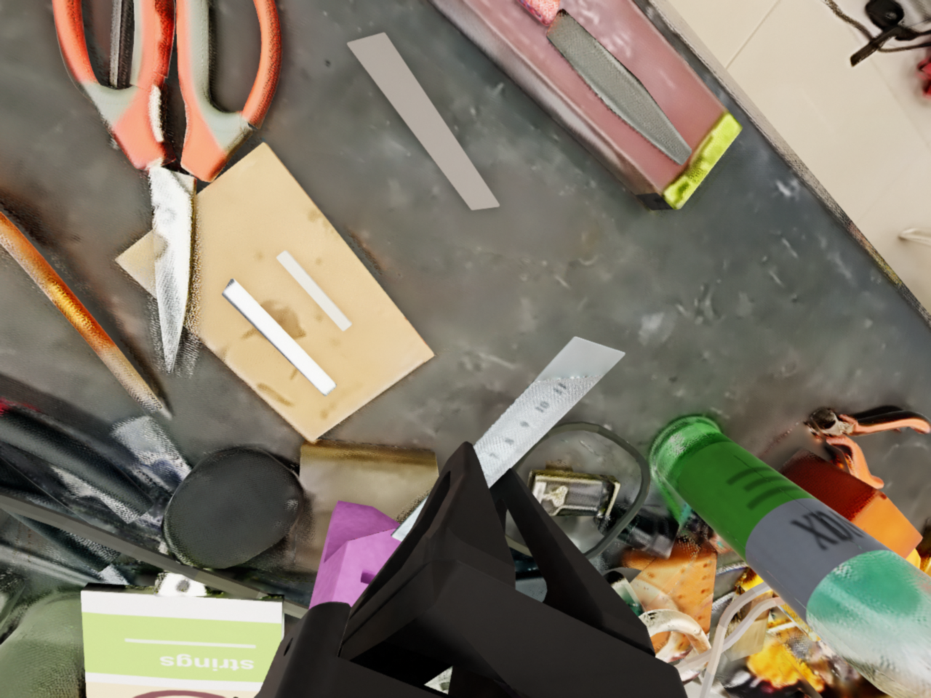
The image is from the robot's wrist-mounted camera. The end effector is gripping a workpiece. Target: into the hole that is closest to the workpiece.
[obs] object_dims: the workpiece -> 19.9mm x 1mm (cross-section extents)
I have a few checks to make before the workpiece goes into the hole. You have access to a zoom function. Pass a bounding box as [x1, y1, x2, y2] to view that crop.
[340, 510, 460, 630]
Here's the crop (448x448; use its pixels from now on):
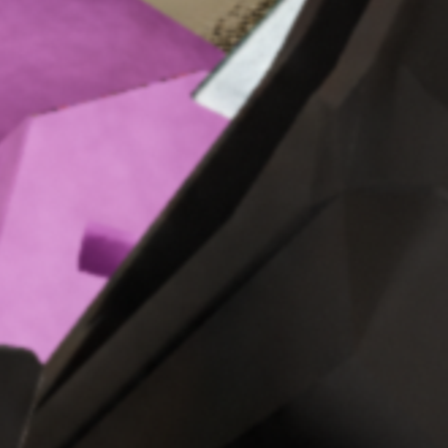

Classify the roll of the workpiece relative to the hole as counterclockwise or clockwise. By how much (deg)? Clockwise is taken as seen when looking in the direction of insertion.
clockwise, 7°

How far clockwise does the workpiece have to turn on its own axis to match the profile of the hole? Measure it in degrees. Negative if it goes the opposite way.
-7

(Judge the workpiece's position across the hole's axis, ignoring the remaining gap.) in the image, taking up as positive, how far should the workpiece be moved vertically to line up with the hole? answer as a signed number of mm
-9.7 mm

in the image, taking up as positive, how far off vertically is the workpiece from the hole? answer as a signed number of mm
+9.7 mm

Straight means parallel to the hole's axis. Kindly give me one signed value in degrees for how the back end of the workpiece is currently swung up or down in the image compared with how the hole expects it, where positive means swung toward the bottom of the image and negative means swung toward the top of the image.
-9°

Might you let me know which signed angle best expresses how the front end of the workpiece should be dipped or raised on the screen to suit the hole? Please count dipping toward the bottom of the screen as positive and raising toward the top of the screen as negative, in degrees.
-9°

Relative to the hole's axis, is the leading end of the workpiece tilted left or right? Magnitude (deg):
left, 1°

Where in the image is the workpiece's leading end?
(252, 131)

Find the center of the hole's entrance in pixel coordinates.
(167, 269)

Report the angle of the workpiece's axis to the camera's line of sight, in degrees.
41°

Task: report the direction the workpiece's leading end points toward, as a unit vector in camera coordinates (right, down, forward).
[-0.56, 0.72, 0.41]

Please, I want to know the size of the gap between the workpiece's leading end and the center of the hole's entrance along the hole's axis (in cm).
2.23 cm

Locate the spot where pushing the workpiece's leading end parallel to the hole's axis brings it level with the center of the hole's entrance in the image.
(176, 190)

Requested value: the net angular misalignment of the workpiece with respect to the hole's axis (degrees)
9°
